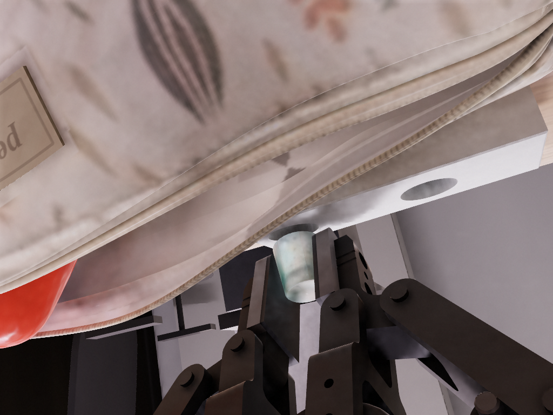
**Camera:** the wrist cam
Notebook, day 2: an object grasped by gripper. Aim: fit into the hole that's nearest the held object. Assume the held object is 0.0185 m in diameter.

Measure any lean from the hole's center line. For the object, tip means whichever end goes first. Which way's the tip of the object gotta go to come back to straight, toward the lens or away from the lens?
Toward
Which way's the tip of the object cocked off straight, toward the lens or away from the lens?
Away
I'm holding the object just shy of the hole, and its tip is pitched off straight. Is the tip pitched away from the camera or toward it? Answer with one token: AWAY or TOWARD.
AWAY
